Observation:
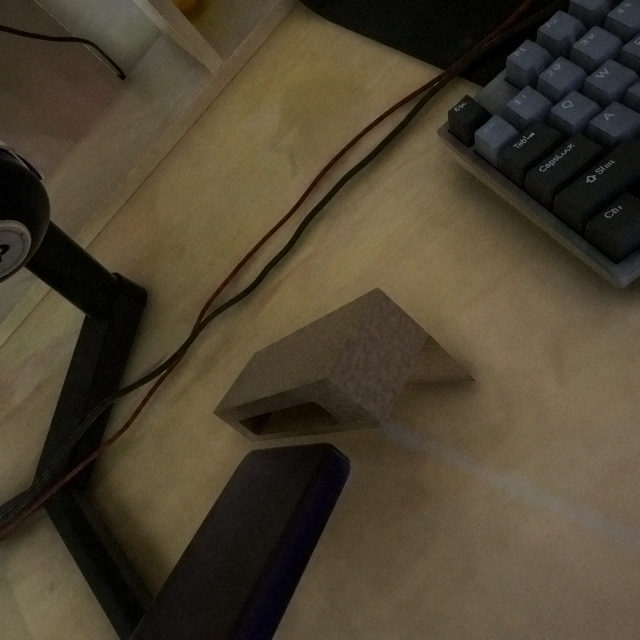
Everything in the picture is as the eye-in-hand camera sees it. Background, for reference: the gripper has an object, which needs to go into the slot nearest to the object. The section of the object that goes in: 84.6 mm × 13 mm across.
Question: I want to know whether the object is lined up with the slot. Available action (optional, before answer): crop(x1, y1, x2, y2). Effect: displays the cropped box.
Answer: crop(140, 320, 460, 640)
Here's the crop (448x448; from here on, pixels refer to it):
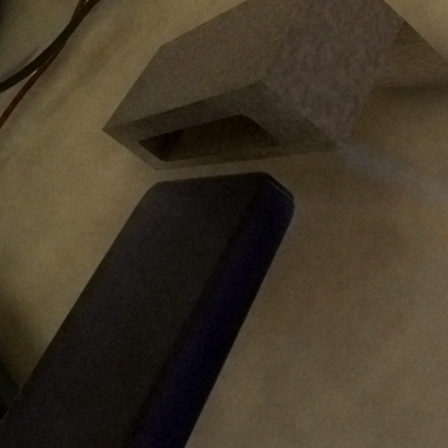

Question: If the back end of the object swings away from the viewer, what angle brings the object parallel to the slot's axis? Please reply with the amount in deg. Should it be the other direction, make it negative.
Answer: 1

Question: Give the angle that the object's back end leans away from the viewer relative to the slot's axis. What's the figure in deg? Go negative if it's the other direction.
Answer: -1
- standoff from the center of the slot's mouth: 8.8 mm
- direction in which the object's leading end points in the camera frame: [0.46, -0.73, 0.51]
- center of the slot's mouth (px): (196, 142)

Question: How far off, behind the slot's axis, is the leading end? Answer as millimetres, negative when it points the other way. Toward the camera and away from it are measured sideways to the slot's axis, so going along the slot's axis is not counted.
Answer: -3.2
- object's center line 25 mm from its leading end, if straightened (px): (173, 258)
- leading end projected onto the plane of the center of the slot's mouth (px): (230, 159)
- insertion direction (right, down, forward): [0.47, -0.73, 0.50]
